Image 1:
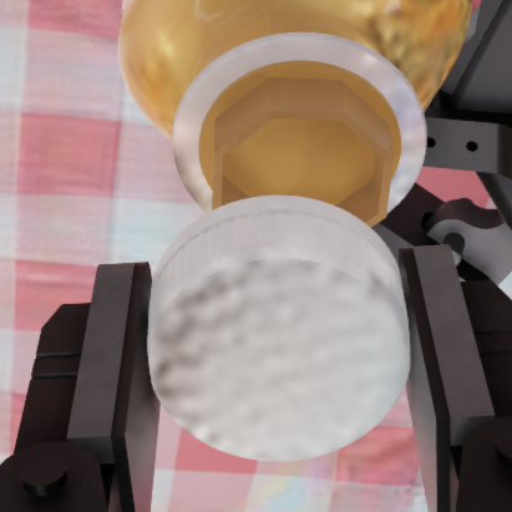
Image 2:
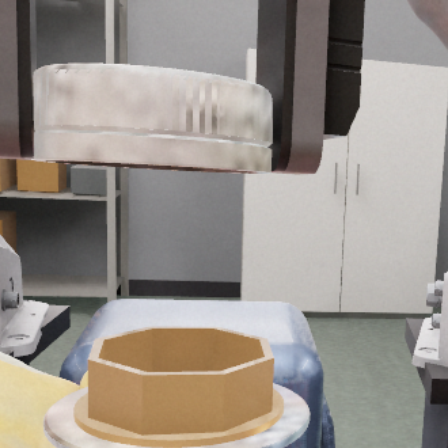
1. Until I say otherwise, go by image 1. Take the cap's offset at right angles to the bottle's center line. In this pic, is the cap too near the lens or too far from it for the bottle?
Too near

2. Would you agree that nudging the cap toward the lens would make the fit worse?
Yes

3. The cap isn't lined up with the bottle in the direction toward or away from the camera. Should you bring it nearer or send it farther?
Farther

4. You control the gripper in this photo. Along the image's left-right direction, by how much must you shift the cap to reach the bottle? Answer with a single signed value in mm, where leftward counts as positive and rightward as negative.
-4.3 mm

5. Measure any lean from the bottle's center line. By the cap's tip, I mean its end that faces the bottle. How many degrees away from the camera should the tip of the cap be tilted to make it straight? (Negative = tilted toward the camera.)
-6°

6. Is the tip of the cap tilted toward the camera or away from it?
away

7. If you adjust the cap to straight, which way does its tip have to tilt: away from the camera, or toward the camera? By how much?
Toward the camera, 6 degrees
